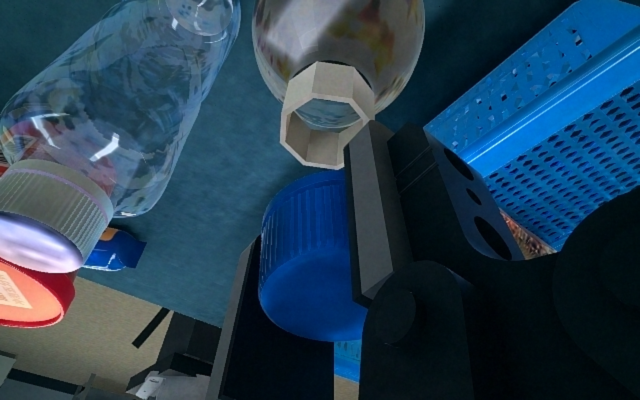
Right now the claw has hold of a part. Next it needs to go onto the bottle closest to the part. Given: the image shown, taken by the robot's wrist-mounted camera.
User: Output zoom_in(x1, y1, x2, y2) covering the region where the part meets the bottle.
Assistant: zoom_in(210, 10, 560, 360)
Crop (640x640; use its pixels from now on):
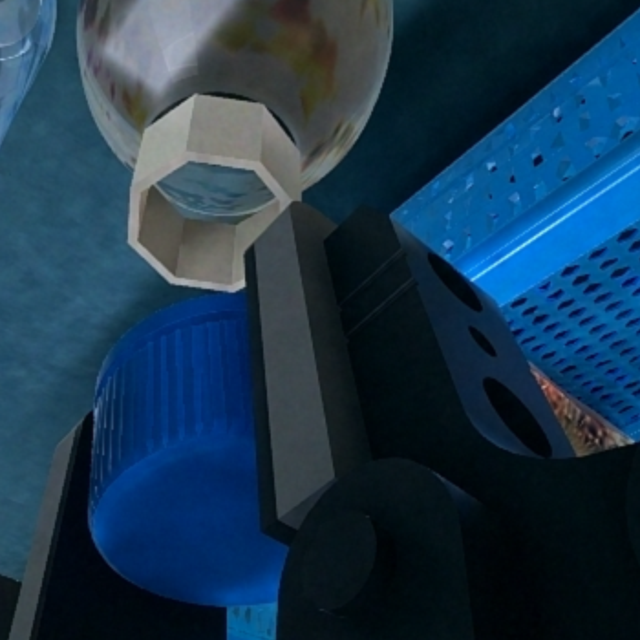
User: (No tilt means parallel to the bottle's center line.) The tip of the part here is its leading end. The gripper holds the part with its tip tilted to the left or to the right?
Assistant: The tip is tilted to the left.
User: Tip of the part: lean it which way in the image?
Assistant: Right
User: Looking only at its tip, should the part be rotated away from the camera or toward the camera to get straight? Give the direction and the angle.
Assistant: Toward the camera, 5°
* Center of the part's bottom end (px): (232, 397)
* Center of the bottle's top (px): (212, 227)
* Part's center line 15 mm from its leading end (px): (242, 509)
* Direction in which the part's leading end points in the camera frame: [-0.03, -0.67, 0.74]
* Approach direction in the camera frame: [0.08, -0.74, 0.67]
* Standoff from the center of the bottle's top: 30.3 mm
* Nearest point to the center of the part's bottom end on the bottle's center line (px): (192, 395)
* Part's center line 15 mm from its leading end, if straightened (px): (224, 516)
